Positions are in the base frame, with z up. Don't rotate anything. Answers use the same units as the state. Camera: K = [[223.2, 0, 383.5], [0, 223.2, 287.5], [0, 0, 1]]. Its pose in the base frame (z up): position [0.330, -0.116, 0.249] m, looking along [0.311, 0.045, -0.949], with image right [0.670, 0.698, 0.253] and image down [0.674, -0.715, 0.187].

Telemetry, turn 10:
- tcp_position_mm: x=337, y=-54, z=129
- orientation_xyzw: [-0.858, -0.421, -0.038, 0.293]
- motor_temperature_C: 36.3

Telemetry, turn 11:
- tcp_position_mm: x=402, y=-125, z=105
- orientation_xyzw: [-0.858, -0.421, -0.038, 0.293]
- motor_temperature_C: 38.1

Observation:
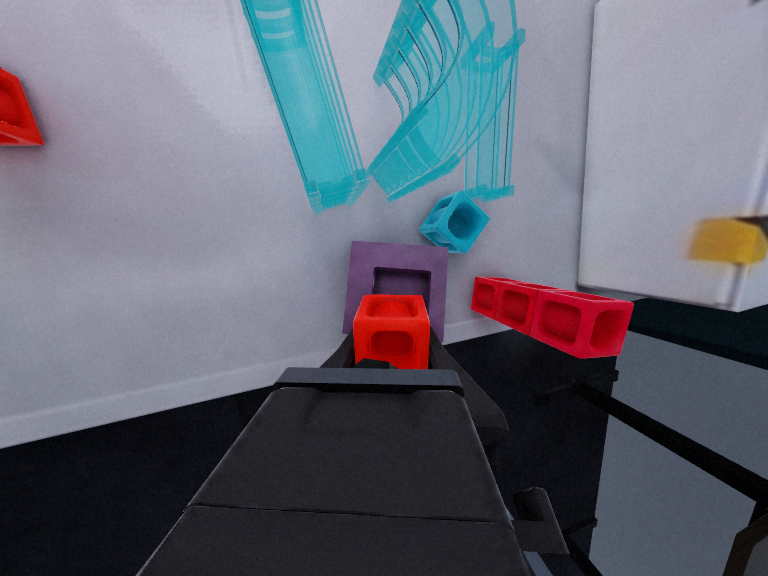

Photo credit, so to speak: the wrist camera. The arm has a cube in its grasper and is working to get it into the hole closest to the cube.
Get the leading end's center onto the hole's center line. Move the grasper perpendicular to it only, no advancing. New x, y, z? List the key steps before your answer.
Now at x=402, y=-125, z=105
Move by x=-8, y=18, z=-4
x: 402 - 8 = 394
y: -125 + 18 = -107
z: 105 - 4 = 101
=> x=394, y=-107, z=101
